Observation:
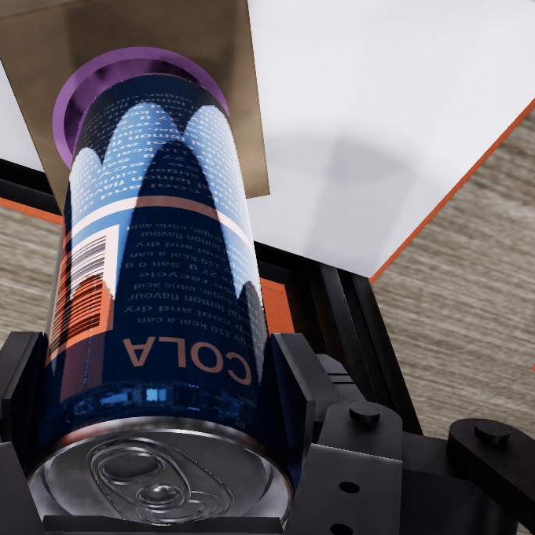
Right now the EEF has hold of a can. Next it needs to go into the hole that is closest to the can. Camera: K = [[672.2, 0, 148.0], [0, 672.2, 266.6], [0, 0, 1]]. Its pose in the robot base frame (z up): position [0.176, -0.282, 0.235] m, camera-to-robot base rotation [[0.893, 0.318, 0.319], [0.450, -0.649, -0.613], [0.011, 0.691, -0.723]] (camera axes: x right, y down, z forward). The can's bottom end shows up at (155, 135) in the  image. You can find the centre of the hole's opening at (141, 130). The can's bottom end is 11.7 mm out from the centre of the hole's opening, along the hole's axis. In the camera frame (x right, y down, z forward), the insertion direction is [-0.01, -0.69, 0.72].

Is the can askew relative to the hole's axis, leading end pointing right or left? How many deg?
1° right
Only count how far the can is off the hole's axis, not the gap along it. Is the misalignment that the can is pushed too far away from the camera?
No
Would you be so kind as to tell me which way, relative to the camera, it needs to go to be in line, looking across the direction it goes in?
Away from the camera
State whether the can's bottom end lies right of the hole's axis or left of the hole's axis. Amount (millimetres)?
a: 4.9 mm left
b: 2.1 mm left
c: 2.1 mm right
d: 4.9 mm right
d
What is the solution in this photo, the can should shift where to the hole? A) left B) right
A
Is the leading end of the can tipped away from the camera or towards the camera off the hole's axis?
Away
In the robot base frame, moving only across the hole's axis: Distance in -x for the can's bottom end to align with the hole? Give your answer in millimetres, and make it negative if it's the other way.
1.9
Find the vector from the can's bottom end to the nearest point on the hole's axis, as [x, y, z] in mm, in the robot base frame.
[-1.9, -6.8, 0.0]
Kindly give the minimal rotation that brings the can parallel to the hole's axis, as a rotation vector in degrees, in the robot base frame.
[1, 2, 0]
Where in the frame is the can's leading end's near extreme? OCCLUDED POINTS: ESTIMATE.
(154, 70)
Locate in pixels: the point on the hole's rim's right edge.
(218, 128)
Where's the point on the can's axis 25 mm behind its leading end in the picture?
(155, 178)
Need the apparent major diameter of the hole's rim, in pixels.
154
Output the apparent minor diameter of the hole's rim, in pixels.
133
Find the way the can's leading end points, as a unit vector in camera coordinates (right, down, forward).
[0.00, -0.67, 0.74]
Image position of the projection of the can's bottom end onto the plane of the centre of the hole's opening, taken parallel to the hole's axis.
(154, 117)
